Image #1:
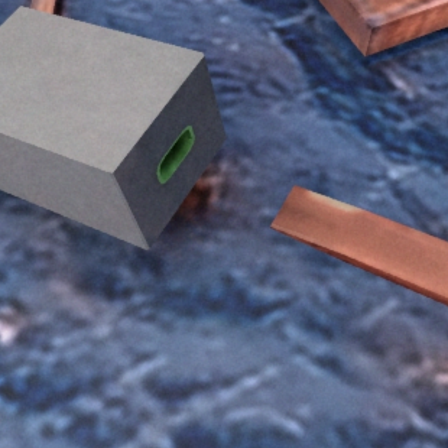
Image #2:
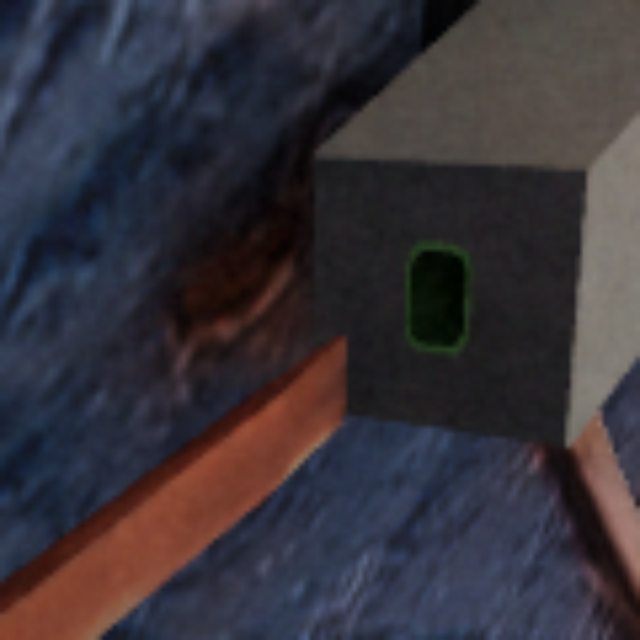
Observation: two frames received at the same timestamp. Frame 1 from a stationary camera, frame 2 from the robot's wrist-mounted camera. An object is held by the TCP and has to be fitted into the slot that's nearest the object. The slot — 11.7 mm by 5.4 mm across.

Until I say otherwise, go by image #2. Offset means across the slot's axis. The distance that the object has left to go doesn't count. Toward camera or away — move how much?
3.2 mm away from the camera.
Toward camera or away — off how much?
3.2 mm toward the camera.
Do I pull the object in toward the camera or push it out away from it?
Push it out away from the camera, 3.2 mm.
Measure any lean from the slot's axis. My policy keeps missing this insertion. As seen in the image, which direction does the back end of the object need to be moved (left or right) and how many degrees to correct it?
Right, 6.6 degrees
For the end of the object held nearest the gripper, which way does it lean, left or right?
left
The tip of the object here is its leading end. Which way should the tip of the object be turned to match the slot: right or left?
Left
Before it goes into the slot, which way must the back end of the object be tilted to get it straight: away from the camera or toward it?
The back end must be tilted 5.0° toward the camera.
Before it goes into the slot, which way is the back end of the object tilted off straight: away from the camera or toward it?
The back end is tilted 5.0° away from the camera.
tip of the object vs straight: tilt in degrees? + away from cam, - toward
-5.0°
